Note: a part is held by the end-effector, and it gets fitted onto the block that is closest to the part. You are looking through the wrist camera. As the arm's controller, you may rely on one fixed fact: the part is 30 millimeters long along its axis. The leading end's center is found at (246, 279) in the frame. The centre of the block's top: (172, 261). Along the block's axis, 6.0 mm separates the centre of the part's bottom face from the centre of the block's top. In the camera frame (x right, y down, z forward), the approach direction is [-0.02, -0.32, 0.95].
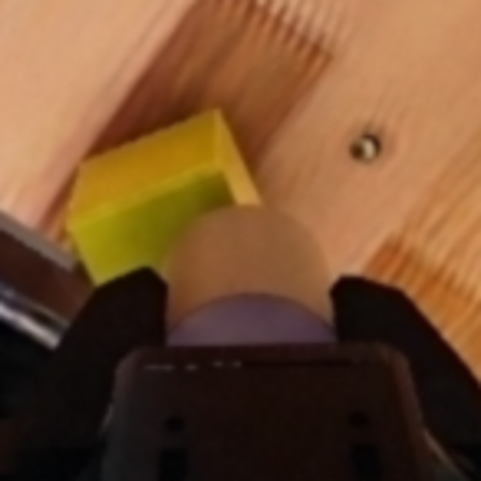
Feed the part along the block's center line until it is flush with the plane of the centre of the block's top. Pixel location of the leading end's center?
(245, 264)
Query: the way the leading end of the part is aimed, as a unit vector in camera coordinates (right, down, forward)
[-0.01, -0.35, 0.94]
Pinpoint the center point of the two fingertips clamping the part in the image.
(249, 328)
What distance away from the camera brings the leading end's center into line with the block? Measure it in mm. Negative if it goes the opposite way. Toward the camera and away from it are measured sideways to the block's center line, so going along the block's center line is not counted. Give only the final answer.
-0.6
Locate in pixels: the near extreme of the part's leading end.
(247, 202)
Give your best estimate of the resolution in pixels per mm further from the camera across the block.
5.2
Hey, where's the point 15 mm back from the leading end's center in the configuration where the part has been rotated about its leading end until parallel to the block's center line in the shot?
(249, 323)
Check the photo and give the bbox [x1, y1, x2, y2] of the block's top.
[61, 162, 279, 354]
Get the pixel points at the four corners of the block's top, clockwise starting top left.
(61, 224), (218, 162), (279, 296), (128, 354)
